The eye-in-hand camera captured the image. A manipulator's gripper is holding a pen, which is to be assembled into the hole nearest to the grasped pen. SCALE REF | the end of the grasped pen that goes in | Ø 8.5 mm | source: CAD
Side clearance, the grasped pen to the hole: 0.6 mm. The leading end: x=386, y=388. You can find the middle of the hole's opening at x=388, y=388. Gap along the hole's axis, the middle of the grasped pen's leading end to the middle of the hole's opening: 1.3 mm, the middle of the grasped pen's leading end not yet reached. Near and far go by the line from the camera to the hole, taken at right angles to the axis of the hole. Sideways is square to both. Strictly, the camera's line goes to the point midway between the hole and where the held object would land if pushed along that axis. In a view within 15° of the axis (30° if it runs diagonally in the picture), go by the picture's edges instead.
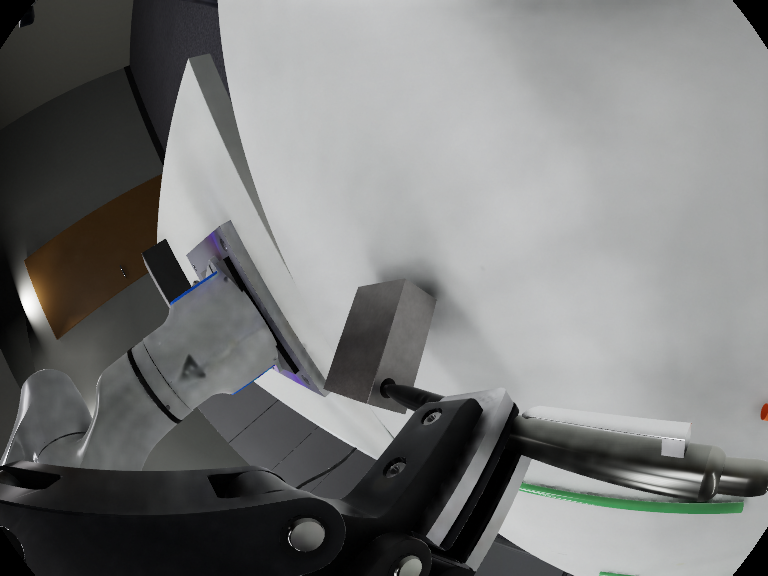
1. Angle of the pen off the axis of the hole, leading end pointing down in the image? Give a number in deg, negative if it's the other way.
-4
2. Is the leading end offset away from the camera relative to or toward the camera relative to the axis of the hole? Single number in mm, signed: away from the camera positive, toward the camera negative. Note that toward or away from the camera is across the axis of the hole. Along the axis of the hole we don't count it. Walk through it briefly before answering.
Leading end at x=386, y=388, hole at x=388, y=388
Gap along the axis ≈ 1.3 mm
Pushed straight in, it lands at x=384, y=388
Its miss has a component of 3.2 px toward the camera
Scale that way ≈ 1.66 px/mm
Offset = 3.2 / 1.66 = 1.9 mm
Final answer: -1.9
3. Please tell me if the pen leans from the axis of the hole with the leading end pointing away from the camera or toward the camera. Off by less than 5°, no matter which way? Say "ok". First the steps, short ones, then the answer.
If it were straight, the pen would be seen about 41° from end-on
It's seen about 24° from end-on
Its back end leans 41 - 24 = 17° toward the camera, so its leading end points away from the camera
Final answer: Away
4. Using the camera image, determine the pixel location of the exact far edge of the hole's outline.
x=395, y=389
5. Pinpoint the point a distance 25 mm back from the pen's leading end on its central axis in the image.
x=411, y=398
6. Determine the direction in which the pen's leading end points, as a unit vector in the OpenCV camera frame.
[-0.37, 0.15, 0.92]
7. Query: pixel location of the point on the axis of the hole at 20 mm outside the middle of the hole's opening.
x=419, y=394
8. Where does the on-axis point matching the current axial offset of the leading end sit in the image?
x=389, y=388
